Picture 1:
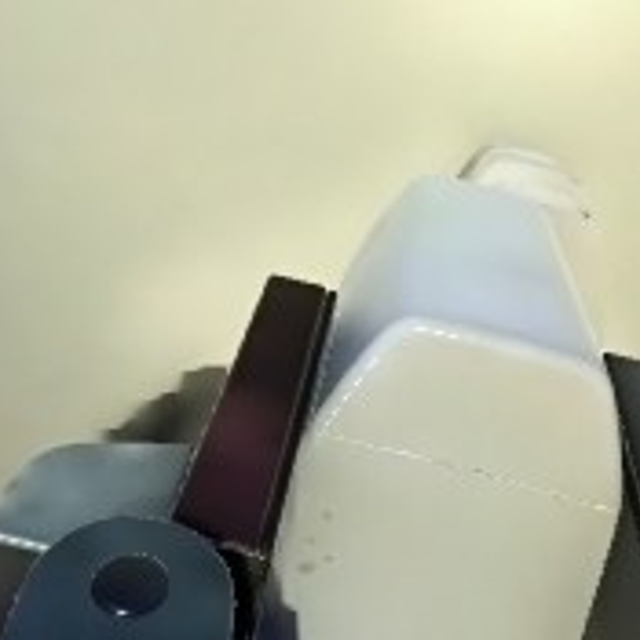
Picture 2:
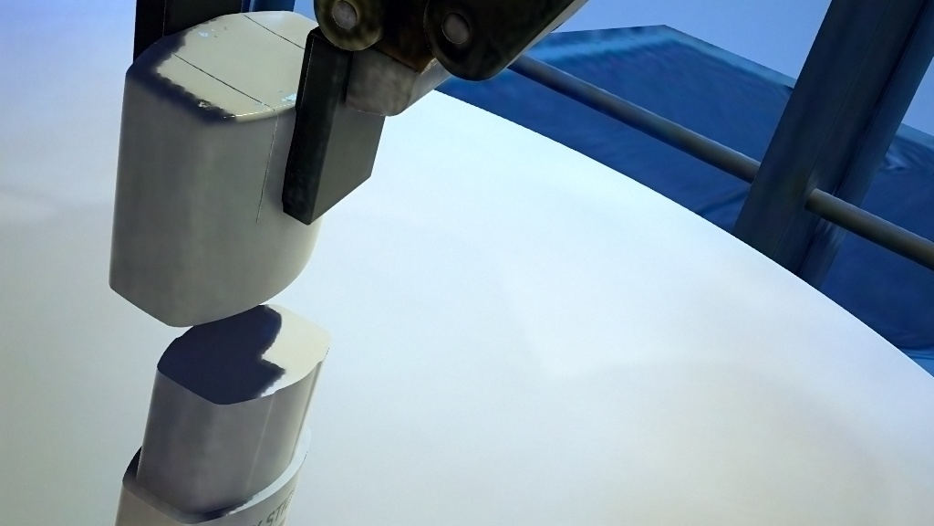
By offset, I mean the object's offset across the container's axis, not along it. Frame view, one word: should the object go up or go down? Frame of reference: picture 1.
down
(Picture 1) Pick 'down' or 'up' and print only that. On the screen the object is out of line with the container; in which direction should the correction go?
down
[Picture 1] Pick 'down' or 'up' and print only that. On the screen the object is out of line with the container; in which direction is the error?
up
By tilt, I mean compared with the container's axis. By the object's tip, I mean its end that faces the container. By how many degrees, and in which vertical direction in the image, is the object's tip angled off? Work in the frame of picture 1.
10° up
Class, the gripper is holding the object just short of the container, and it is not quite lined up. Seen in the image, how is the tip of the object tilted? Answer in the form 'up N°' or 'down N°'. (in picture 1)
up 10°
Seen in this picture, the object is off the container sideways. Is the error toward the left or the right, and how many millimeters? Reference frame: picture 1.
Toward the left, 11.3 mm
